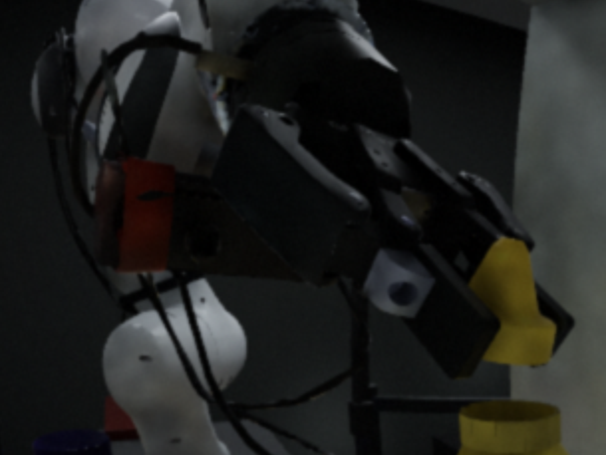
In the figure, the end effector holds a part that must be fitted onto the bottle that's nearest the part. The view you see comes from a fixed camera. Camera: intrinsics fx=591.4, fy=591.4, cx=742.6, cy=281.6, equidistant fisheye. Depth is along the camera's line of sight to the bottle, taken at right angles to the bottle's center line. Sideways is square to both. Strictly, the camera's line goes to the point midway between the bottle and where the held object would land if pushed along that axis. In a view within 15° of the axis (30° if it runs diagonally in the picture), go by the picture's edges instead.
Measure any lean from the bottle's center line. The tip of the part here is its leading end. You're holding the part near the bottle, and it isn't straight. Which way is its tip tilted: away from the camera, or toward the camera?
away

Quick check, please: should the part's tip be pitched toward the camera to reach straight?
Yes

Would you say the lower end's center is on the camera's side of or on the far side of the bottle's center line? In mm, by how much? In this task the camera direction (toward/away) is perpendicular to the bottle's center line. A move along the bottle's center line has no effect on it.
Can't tell exactly from this view: somewhere between 4.0 mm to the far side and 17.0 mm to the far side. A closer look or another angle would help.

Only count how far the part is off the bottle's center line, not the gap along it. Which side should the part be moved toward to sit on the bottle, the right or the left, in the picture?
right

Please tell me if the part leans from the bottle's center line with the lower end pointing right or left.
Left

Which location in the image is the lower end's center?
(492, 348)

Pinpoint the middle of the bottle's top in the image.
(509, 410)

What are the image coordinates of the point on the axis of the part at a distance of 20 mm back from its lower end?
(503, 286)

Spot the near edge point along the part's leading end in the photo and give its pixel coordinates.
(490, 362)

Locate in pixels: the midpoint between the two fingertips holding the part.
(522, 352)

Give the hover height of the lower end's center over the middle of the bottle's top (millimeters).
18.6 mm

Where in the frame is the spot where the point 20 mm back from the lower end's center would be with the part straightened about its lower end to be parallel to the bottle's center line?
(492, 285)

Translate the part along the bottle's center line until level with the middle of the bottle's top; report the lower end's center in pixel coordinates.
(493, 406)

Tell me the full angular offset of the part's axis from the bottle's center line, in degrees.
11°

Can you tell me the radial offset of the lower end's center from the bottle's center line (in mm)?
8.1 mm
